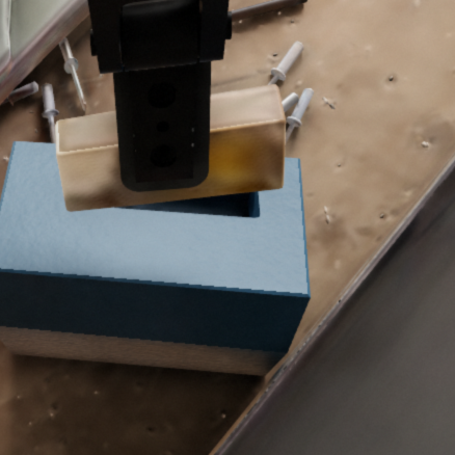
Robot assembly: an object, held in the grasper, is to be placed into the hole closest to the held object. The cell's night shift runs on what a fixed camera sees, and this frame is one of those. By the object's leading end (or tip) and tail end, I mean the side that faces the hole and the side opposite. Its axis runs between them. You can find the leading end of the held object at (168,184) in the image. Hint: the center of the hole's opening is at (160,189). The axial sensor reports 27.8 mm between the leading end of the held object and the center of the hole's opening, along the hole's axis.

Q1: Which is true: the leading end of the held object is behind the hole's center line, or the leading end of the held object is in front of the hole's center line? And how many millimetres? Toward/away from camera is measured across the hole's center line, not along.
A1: In front, 30.2 mm
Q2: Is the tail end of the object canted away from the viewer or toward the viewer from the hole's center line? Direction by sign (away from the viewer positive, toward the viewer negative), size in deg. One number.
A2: +4
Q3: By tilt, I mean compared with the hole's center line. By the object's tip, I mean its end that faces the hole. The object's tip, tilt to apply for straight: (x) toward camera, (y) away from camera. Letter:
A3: y
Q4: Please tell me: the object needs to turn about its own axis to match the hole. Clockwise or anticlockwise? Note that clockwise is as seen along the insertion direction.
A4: Clockwise
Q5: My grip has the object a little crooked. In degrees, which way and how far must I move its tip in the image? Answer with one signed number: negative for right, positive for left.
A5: 12°
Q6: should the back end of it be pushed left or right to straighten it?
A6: right
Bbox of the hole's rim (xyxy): [62, 162, 259, 218]
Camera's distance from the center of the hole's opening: 27.9 cm
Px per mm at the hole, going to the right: 3.1
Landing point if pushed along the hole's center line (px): (156,255)
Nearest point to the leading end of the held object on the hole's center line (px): (172,116)
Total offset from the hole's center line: 30.2 mm
